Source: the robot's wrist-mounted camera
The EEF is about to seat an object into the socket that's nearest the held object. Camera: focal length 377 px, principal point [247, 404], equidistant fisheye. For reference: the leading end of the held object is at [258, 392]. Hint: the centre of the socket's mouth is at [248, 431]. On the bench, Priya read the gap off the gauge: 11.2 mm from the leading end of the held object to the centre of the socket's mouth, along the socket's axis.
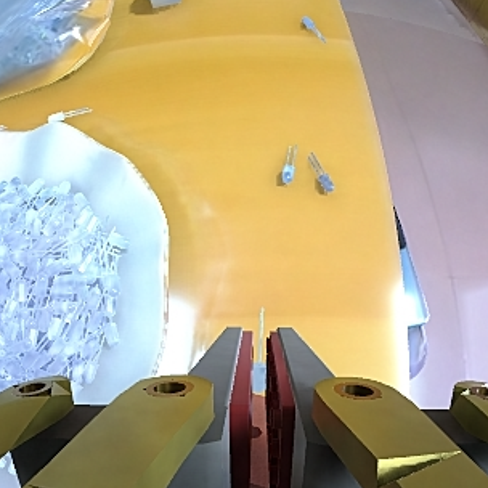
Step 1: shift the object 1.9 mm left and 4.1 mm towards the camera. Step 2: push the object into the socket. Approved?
Not yet. Tilt the object's tail end 4° towards the camera, pivoting on its leading end. Then make that move, and push it straight in.
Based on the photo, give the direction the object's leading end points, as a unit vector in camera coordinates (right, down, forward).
[-0.03, 0.92, 0.39]
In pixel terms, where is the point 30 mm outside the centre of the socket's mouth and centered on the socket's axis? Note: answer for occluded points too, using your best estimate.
[255, 334]
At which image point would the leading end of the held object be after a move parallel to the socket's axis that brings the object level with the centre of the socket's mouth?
[255, 425]
